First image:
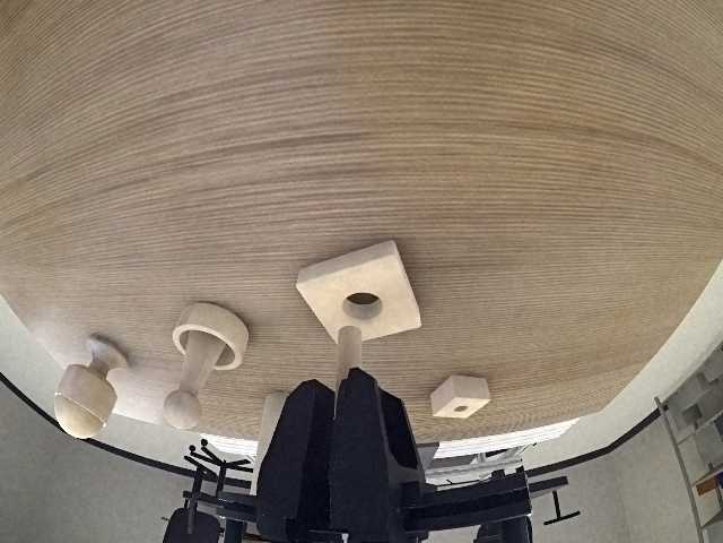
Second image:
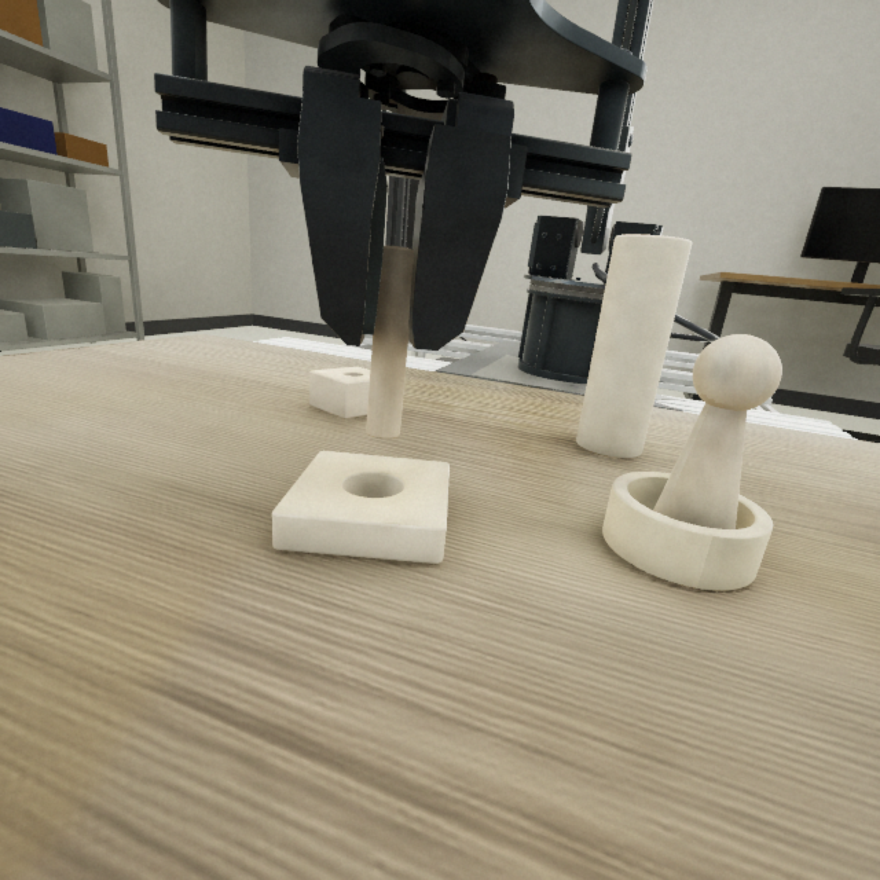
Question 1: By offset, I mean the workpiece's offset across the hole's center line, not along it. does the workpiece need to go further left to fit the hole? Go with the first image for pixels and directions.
no
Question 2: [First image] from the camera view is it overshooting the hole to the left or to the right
to the left
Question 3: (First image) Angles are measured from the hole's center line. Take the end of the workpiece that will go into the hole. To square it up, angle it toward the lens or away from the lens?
Away from the lens
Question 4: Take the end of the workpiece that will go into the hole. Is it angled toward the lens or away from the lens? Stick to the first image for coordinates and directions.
Toward the lens
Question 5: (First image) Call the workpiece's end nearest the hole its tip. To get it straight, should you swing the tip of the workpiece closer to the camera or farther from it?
farther
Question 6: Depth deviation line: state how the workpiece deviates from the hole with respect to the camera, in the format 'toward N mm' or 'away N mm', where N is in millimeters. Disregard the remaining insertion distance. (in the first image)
toward 4.9 mm
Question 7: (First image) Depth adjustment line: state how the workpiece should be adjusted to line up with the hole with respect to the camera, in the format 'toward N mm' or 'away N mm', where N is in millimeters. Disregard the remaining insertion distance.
away 4.9 mm
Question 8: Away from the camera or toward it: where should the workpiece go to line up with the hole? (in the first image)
Away from it
